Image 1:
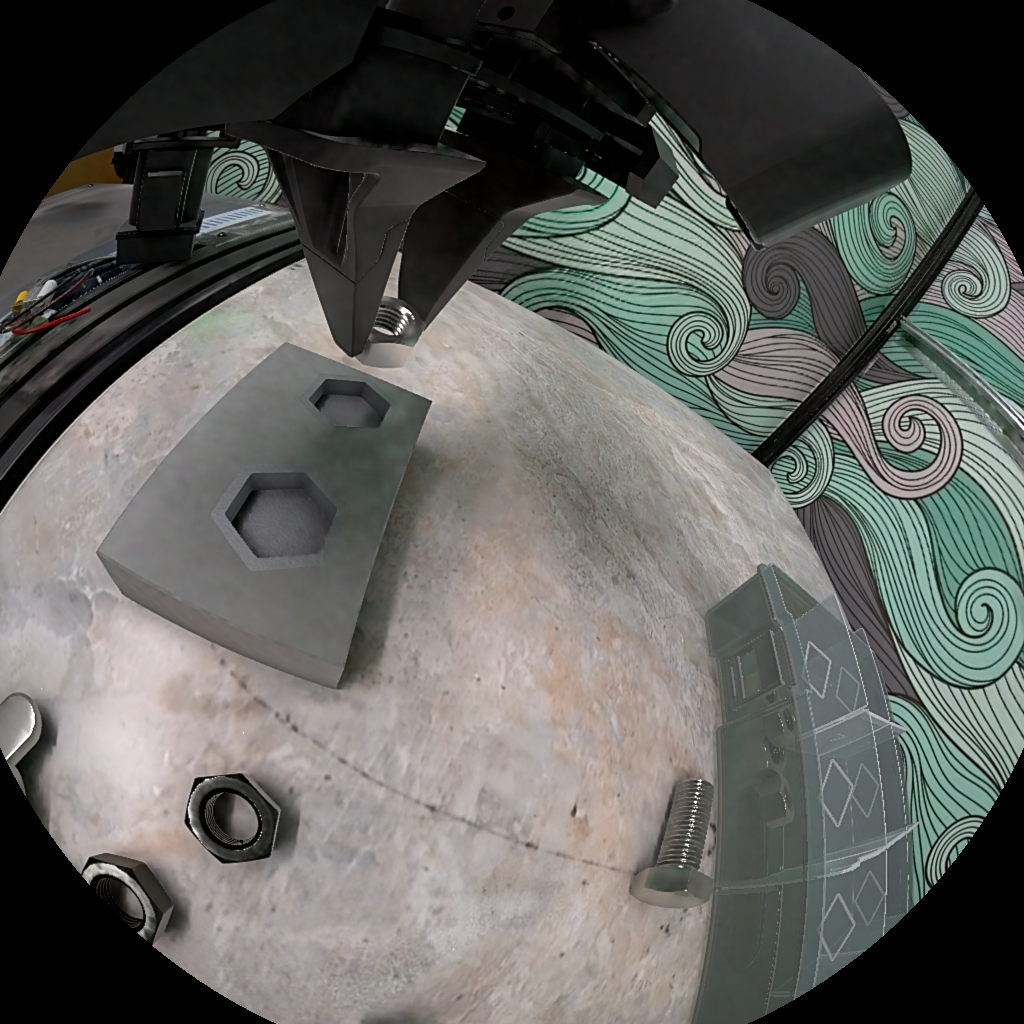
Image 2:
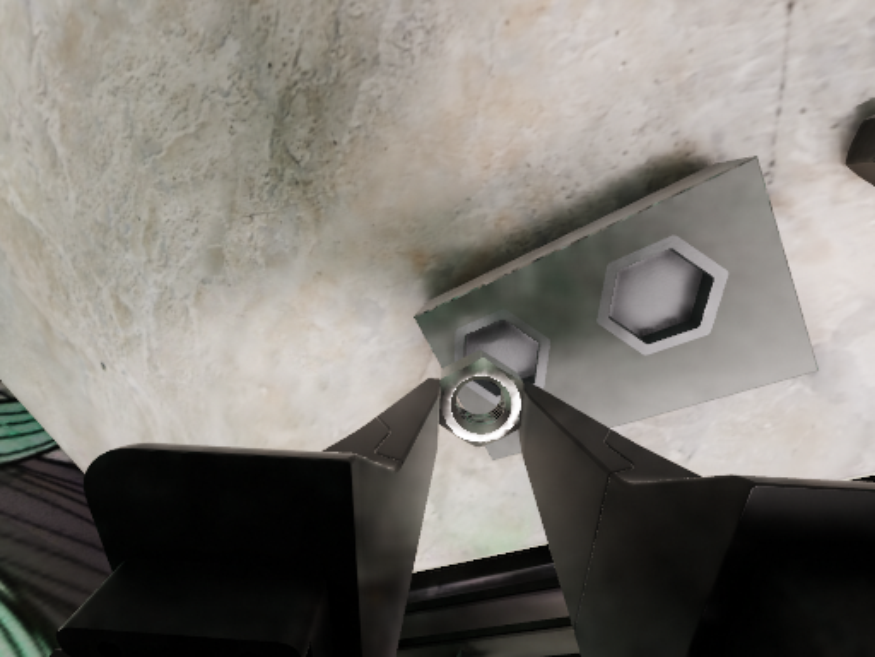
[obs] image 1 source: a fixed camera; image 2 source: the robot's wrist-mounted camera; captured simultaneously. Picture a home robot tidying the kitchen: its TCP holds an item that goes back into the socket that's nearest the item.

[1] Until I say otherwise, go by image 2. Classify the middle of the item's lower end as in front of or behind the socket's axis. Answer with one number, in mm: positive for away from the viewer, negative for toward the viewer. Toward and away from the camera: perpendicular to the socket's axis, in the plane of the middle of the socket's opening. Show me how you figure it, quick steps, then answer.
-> Image 2: leading end at (477, 390), socket at (499, 359)
Image 1: leading end at (378, 343), socket at (350, 401)
Let g be the gap along the axis, d the offset away from image 2's camera, and s the offset to the right in image 2
s ≈ -5.4 mm
In image 2 it looks 10.8 mm out along the axis: 0.42 g + 0.91 d + 0.04 s = 10.8
In image 1 it looks 21.8 mm out along the axis: 0.81 g + 0.43 d - 0.4 s = 21.8
Solving: g = 23.6 mm, d = 1.2 mm
Answer: 1.2
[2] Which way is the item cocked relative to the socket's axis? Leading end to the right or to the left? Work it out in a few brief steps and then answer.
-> Leading end at (477, 390)
10 mm back along its center line: (480, 402)
If it were straight, that would be at (473, 407)
The difference has a component of 5.3 px to the right
At about 3.48 px/mm, that's 5.3 / 3.48 = 1.5 mm
Its back end leans asin(1.5 / 10) = 9° that way, so its leading end points to the left
Answer: Left
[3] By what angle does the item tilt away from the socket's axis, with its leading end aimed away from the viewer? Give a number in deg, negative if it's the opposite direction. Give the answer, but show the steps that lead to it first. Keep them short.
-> Leading end at (477, 390)
10 mm back along its center line: (480, 402)
If it were straight, that would be at (473, 407)
The difference has a component of 6.2 px toward the viewer
At about 2.96 px/mm, that's 6.2 / 2.96 = 2.1 mm
Its back end leans asin(2.1 / 10) = 12° that way, so its leading end points away from the viewer
Answer: 12
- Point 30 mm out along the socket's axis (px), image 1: (373, 330)
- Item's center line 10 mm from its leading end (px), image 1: (387, 322)
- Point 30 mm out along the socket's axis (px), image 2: (494, 401)
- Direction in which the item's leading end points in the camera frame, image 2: [0.04, -0.16, 0.99]
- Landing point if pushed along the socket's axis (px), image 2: (484, 359)
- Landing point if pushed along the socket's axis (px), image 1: (360, 396)
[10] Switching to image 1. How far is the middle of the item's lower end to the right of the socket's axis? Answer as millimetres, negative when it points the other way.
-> 3.0
